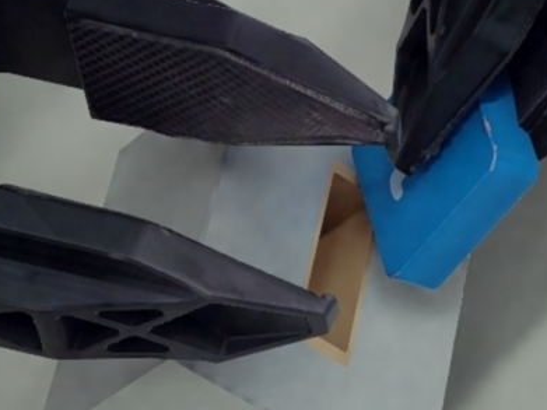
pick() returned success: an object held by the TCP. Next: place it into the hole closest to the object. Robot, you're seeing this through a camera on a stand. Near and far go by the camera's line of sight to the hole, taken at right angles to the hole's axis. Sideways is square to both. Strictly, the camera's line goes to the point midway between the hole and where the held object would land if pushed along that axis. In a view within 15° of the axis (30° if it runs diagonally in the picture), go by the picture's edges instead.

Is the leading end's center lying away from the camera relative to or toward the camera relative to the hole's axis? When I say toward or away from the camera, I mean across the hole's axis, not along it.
away
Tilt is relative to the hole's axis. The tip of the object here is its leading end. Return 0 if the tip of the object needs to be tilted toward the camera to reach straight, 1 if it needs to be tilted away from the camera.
1
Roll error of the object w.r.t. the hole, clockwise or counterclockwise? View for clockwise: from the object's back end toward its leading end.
counterclockwise
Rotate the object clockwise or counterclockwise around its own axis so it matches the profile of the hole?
clockwise
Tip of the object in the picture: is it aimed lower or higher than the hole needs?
lower
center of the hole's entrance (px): (340, 260)
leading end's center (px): (389, 219)
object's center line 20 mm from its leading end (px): (455, 143)
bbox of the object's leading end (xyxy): [348, 146, 431, 295]
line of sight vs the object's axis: 57°
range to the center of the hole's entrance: 42.2 cm
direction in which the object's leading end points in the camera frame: [-0.57, 0.61, 0.55]
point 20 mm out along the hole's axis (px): (414, 213)
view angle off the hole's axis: 46°
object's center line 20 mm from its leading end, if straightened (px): (463, 171)
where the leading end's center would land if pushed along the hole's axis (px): (374, 228)
